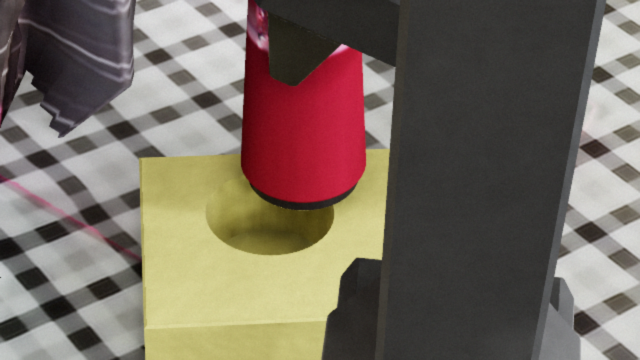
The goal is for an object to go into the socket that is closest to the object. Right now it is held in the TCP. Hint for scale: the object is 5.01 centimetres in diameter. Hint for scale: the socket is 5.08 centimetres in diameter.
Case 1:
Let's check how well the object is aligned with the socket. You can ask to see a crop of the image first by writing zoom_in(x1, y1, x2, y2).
zoom_in(130, 10, 480, 360)
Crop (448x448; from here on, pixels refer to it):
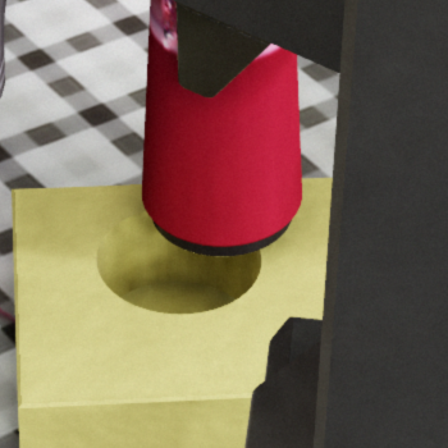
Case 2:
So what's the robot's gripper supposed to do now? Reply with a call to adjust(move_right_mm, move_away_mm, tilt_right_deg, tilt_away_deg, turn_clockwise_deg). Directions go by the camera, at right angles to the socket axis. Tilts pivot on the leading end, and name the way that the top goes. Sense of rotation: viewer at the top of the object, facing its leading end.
adjust(-13.0, -20.0, 1, 0, 0)
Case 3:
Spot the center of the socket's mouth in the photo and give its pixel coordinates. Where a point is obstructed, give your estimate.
(179, 258)
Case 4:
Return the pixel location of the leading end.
(221, 212)
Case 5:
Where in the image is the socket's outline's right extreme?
(261, 261)
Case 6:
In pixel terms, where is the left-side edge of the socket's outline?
(96, 256)
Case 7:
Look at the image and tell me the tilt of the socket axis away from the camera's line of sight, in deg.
50
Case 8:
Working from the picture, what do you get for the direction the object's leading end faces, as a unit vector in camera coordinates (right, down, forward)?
[-0.01, 0.77, 0.64]
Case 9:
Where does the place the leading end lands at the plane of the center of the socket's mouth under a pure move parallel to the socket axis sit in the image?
(221, 218)
